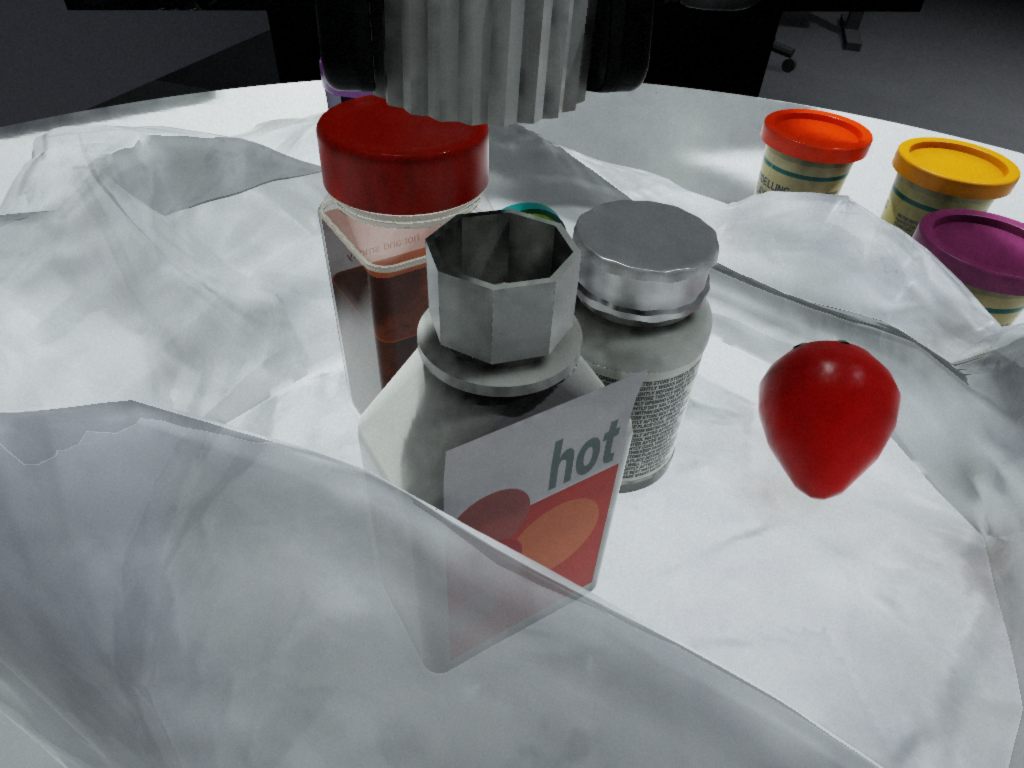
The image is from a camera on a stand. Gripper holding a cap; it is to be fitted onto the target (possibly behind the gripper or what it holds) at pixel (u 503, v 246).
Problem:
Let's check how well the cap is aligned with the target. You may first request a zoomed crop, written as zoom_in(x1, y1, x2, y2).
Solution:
zoom_in(220, 0, 700, 480)
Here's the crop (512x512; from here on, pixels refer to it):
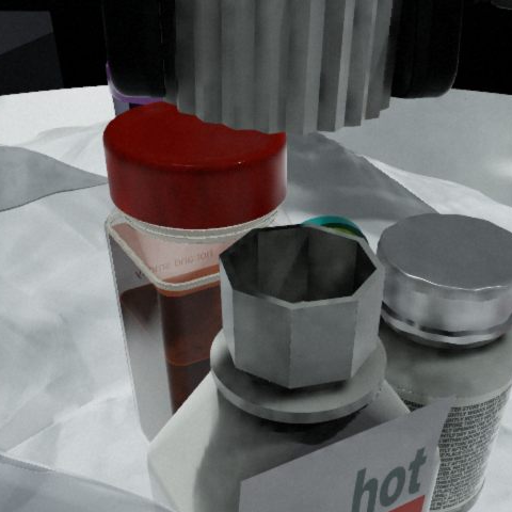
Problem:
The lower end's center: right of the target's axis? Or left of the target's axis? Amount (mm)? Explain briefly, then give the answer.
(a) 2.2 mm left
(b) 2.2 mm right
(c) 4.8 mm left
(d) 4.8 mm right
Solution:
Lower end at (274, 88), target at (302, 262)
Gap along the axis ≈ 26.6 mm
Pushed straight on, it lands at (273, 254)
Its miss has a component of 28.9 px left
Scale that way ≈ 6.04 px/mm
Offset = 28.9 / 6.04 = 4.8 mm
Answer: c
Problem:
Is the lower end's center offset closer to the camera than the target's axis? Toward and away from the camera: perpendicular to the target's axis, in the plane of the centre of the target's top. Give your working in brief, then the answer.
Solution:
Lower end at (274, 88), target at (302, 262)
Gap along the axis ≈ 26.6 mm
Pushed straight on, it lands at (273, 254)
Its miss has a component of 6.7 px farther from the camera
Scale that way ≈ 3.12 px/mm
Offset = 6.7 / 3.12 = 2.1 mm
Answer: No
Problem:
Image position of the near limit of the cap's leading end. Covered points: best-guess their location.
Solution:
(271, 134)
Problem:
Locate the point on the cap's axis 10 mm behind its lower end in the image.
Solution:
(277, 9)
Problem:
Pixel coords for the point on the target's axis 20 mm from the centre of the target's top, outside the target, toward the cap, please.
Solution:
(306, 141)
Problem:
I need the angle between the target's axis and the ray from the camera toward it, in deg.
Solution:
59 deg
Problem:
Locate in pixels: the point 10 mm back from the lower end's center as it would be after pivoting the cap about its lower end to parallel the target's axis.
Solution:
(275, 9)
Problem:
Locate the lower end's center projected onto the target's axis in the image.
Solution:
(308, 94)
